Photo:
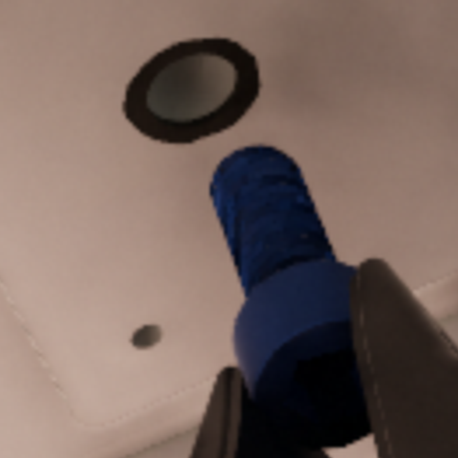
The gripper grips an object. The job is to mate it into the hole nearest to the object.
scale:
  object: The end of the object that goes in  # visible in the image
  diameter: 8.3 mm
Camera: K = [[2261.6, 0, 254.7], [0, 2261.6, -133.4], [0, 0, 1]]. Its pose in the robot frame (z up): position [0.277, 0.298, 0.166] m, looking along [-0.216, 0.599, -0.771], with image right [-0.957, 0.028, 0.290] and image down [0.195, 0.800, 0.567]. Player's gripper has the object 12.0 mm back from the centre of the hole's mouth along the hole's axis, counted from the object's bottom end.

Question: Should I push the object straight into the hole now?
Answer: Not yet. Tilt the object's rear end 10° away from the camera, pivoting on its leading end. Move the object 2.0 mm left and 1.8 mm towards the camera. Then slide it straight in.

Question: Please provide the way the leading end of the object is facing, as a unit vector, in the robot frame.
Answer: [-0.06, 0.16, -0.98]

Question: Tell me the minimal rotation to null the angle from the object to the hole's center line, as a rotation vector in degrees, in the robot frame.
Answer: [-9, -4, 0]

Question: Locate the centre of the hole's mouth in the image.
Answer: (193, 91)

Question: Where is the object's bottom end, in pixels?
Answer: (255, 183)

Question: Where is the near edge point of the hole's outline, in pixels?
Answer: (179, 58)

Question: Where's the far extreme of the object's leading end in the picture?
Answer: (269, 217)

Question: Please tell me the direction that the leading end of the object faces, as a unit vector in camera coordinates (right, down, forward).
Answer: [-0.22, -0.44, 0.87]

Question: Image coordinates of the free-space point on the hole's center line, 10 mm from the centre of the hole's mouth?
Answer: (223, 163)

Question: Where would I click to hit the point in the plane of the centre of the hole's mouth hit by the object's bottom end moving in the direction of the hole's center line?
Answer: (218, 95)

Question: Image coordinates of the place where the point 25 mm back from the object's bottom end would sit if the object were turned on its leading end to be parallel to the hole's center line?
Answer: (345, 393)

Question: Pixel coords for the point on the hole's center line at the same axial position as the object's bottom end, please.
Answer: (229, 178)

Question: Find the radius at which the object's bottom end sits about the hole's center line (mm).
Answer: 2.7 mm
